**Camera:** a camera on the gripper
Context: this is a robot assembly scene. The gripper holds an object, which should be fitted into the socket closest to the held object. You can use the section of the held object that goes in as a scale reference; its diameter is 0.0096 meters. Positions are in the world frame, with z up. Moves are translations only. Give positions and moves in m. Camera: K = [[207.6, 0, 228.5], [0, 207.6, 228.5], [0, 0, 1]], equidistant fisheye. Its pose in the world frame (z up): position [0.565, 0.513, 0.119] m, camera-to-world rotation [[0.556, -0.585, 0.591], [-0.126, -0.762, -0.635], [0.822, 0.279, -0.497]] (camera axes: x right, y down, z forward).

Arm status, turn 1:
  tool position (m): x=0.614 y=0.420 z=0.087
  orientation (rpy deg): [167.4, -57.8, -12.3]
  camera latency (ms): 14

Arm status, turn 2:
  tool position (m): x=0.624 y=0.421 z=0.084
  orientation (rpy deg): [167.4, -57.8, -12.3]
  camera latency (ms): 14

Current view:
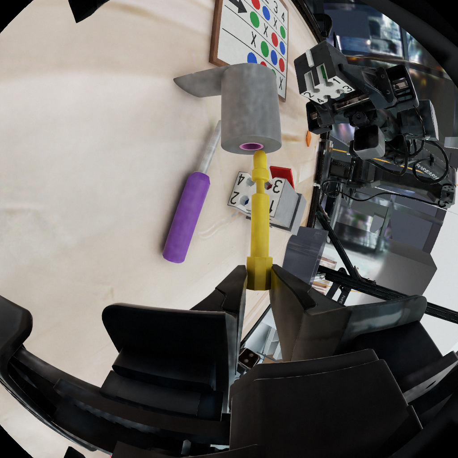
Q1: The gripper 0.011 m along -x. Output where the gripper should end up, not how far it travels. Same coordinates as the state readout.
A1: x=0.613 y=0.421 z=0.084
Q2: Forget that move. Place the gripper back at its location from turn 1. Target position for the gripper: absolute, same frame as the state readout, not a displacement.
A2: x=0.614 y=0.420 z=0.087
